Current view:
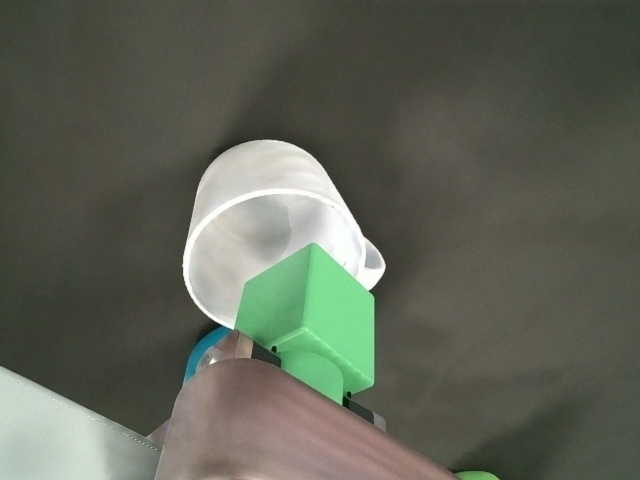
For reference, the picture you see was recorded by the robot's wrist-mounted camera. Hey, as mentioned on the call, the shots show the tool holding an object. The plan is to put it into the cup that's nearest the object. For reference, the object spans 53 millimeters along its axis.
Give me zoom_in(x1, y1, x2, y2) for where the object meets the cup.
zoom_in(100, 30, 480, 410)
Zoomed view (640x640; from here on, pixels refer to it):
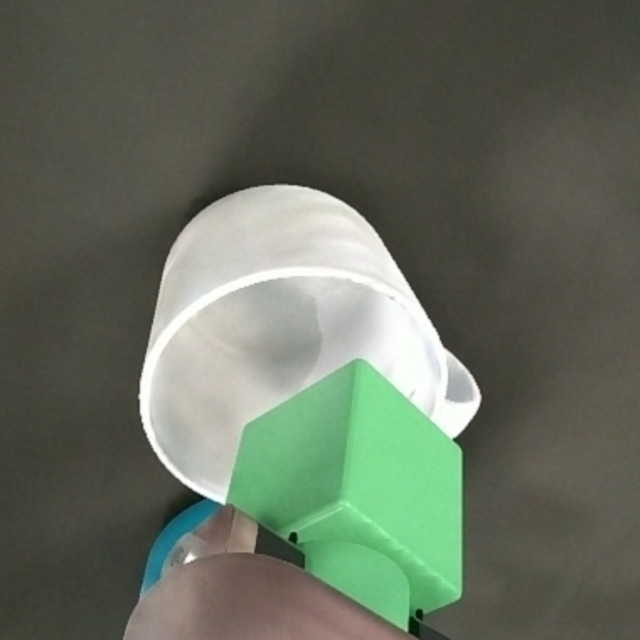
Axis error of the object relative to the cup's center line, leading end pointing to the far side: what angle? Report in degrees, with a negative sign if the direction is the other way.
-5
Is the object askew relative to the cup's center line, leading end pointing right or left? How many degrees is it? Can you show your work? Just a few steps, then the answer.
Leading end at [352, 437]
30 mm back along its center line: [338, 562]
If it were straight, that would be at [379, 547]
The difference has a component of 43.2 px left
At about 5.83 px/mm, that's 43.2 / 5.83 = 7.4 mm
Its rear end leans asin(7.4 / 30) = 14° that way, so its leading end points right
=> 14° right
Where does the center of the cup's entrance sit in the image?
[297, 400]
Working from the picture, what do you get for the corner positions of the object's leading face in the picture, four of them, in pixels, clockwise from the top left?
[239, 425], [360, 351], [466, 449], [345, 510]
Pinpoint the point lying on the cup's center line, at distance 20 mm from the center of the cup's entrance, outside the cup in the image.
[308, 463]
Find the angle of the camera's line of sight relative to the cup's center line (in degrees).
37
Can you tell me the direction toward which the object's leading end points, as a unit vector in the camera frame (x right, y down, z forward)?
[0.07, -0.66, 0.75]
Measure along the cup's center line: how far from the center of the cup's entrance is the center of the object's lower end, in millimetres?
13.6 mm
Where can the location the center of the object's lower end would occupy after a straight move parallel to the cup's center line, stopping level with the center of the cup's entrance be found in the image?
[342, 395]
